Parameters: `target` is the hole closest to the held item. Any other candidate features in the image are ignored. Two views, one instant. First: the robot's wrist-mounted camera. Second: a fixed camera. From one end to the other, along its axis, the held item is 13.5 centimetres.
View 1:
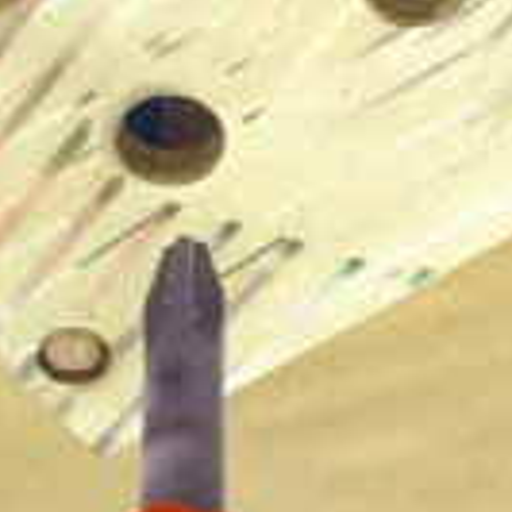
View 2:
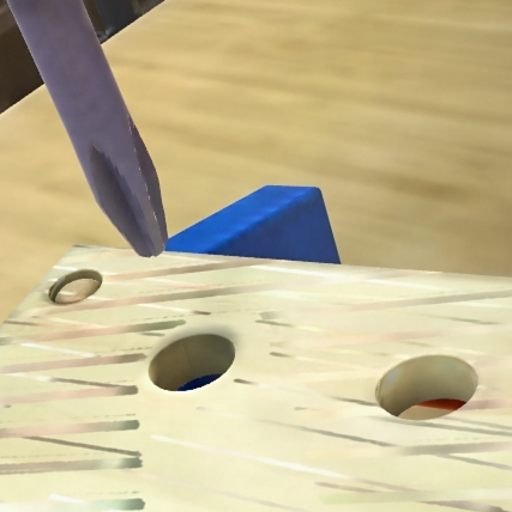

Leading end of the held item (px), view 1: (186, 246)
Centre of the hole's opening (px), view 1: (171, 141)
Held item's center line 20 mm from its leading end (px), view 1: (184, 354)
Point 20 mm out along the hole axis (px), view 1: (167, 228)
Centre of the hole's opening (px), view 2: (191, 361)
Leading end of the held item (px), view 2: (154, 250)
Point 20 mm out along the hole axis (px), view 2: (156, 263)
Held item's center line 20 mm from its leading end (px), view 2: (107, 143)
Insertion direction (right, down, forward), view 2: [0.31, 0.78, 0.54]
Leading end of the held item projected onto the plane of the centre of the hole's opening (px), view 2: (196, 368)
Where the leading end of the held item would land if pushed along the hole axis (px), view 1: (189, 142)

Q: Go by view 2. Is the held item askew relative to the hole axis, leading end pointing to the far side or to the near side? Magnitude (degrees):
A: 1 degree to the far side

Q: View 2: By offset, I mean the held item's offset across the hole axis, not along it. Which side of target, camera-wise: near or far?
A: Near.

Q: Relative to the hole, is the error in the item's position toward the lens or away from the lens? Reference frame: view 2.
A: Toward the lens

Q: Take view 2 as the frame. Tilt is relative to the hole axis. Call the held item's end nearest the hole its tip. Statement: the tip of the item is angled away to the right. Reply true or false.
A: true
